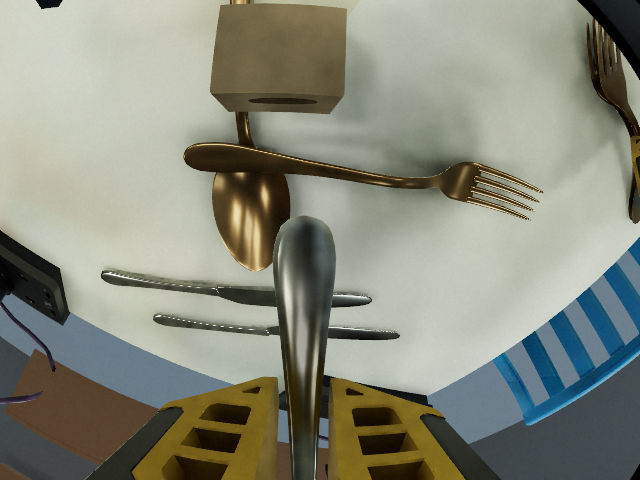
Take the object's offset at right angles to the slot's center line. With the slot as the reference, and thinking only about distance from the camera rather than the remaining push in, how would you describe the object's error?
Closer to the camera than the target
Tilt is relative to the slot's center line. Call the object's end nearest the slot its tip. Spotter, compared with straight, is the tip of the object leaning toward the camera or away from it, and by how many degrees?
Away from the camera, 11°
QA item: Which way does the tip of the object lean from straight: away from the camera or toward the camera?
The tip leans 11° away from the camera.
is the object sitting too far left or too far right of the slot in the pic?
too far right
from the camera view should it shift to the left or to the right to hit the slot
to the left
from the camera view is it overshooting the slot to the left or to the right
to the right
